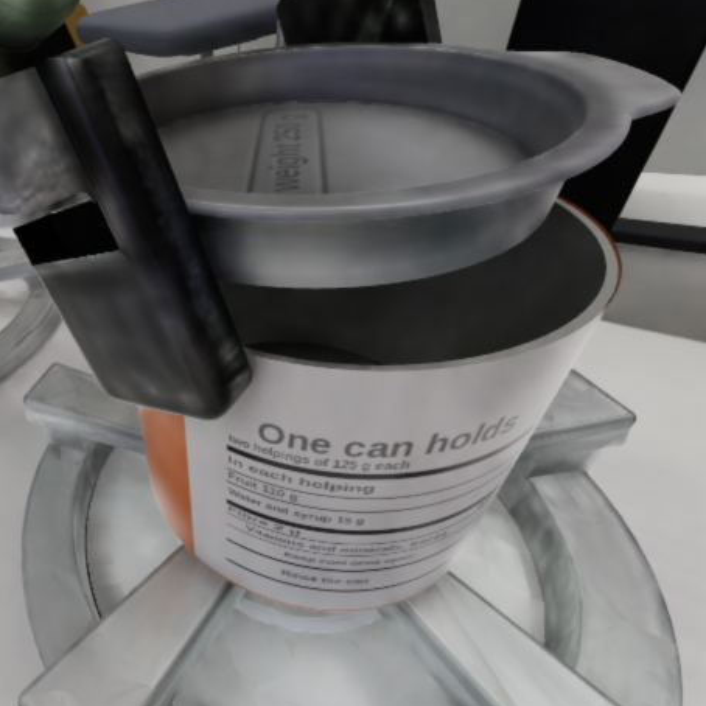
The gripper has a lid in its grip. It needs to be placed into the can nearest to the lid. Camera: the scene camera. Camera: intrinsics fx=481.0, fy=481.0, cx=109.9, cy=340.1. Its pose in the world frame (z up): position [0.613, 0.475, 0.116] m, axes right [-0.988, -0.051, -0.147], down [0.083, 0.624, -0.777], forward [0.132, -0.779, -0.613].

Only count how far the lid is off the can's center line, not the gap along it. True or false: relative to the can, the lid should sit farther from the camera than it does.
False
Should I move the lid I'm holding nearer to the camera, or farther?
I should move it nearer.
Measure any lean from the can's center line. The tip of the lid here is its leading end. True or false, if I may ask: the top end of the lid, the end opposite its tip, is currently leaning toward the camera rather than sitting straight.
True
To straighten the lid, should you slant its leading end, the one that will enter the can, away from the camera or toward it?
toward
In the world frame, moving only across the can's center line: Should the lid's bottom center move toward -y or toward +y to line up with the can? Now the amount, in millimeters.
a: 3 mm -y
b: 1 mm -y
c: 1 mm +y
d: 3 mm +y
d
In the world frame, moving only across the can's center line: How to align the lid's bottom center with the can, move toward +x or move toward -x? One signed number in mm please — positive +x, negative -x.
-6
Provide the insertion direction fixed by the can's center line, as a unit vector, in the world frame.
[0.00, 0.00, -1.00]
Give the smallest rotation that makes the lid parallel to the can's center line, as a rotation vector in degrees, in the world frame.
[2, 1, 0]
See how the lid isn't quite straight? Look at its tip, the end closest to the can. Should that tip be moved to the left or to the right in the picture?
Right
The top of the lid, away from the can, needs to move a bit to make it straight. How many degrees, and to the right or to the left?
2° to the left
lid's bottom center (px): (288, 169)
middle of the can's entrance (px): (326, 227)
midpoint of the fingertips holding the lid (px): (320, 289)
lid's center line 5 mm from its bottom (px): (292, 133)
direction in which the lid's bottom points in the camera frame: [0.13, 0.76, 0.64]
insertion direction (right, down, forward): [0.15, 0.78, 0.61]
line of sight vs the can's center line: 64°
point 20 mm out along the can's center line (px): (347, 79)
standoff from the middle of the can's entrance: 8 mm
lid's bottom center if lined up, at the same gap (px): (334, 171)
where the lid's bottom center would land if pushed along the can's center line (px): (283, 222)
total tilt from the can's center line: 2°
